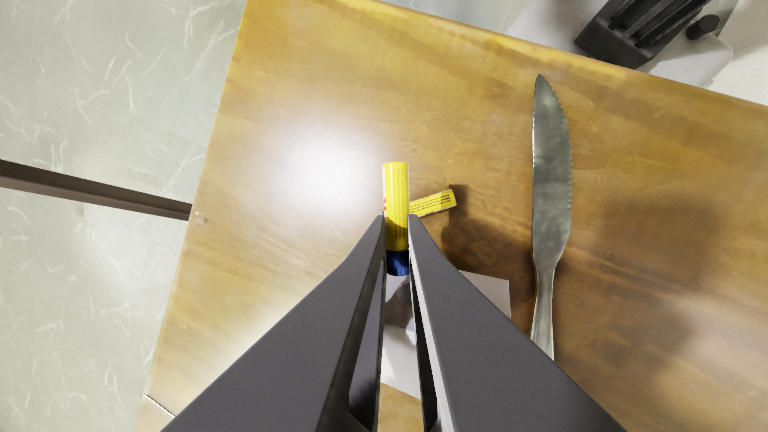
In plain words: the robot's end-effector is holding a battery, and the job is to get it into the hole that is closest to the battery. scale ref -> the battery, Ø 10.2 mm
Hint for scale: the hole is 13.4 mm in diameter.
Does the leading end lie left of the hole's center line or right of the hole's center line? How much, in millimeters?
5.6 mm left
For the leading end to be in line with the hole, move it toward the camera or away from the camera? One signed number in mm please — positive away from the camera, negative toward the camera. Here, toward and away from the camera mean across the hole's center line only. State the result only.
0.7
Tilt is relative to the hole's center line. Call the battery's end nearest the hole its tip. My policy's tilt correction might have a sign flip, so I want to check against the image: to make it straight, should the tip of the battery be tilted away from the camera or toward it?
The tip should be tilted away from the camera.
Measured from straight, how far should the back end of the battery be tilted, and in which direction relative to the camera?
21°, toward the camera
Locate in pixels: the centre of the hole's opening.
(413, 293)
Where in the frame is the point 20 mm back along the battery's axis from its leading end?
(397, 225)
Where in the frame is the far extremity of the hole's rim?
(412, 282)
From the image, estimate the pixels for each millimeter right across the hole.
2.4
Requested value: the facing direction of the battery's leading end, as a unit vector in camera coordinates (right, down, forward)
[0.04, 1.00, 0.09]
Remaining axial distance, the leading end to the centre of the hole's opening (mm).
11.1 mm
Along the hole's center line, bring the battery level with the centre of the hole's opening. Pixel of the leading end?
(399, 294)
